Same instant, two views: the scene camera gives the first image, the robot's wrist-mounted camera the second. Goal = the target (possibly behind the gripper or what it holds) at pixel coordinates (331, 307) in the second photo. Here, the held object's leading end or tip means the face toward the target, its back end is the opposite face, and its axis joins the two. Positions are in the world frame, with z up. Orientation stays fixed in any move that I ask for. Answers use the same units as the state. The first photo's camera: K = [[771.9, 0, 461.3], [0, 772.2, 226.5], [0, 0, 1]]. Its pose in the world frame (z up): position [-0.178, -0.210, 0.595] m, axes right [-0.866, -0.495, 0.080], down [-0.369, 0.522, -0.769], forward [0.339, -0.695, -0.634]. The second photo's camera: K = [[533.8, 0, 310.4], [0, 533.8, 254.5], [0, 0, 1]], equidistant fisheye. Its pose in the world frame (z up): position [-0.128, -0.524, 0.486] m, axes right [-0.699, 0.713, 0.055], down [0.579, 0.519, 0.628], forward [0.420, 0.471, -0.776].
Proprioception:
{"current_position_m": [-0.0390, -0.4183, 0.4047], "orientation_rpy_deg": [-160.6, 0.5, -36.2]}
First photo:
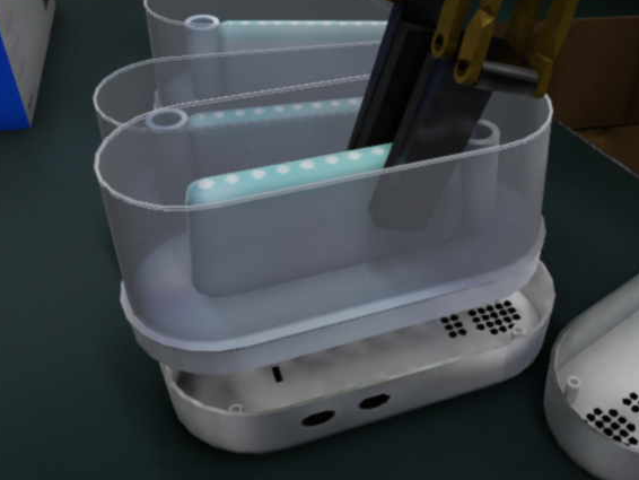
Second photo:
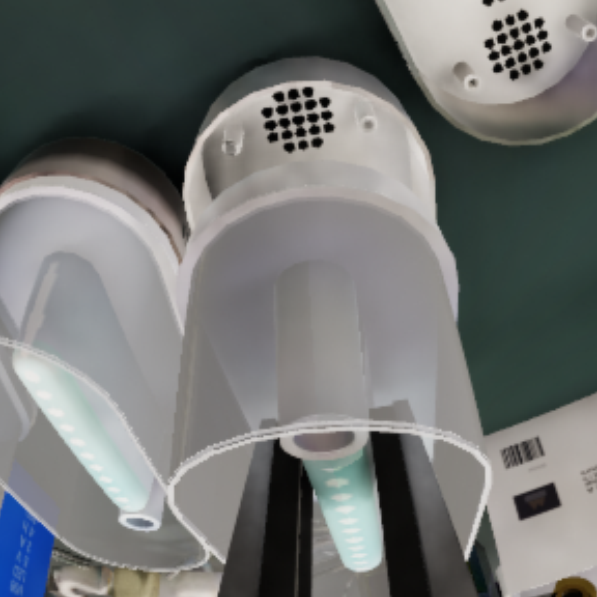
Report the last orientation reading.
[-160.6, 0.5, -36.2]
